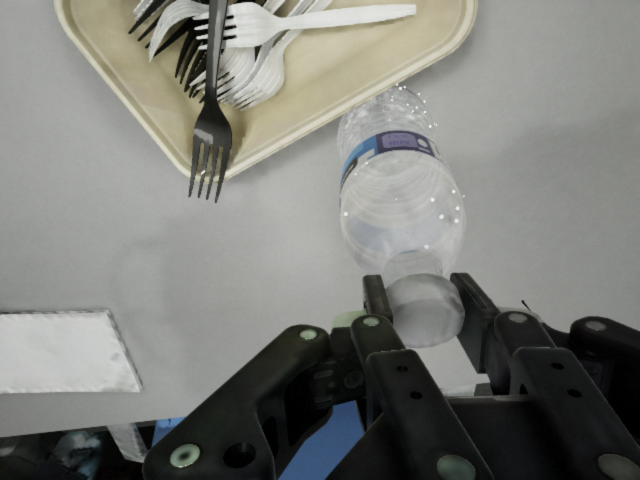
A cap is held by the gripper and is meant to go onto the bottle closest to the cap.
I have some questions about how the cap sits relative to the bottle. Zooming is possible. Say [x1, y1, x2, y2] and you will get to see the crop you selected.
[340, 210, 460, 330]
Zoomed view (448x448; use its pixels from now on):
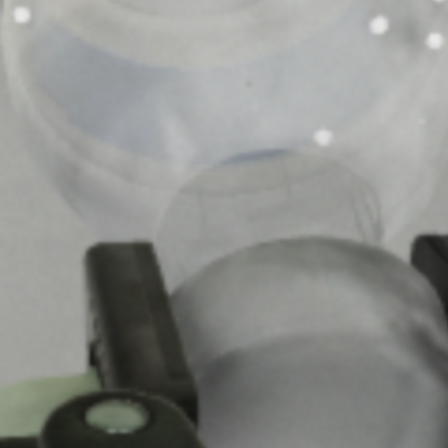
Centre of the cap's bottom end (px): (292,335)
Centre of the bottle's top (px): (281,292)
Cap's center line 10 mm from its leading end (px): (310,413)
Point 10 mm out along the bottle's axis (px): (293,356)
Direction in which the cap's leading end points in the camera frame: [0.00, -0.65, 0.76]
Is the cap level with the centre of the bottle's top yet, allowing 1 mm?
No
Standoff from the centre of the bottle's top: 9 mm
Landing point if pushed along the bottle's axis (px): (280,277)
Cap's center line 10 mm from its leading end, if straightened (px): (306,405)
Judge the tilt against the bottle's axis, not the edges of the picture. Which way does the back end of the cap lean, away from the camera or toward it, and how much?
Away from the camera, 7 degrees.
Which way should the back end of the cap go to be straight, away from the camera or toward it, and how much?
Toward the camera, 7 degrees.
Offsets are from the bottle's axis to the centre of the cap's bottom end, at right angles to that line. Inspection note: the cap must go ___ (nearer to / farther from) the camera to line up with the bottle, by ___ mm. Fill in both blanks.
Farther from, 2 mm
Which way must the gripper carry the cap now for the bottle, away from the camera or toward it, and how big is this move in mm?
Away from the camera, 2 mm.
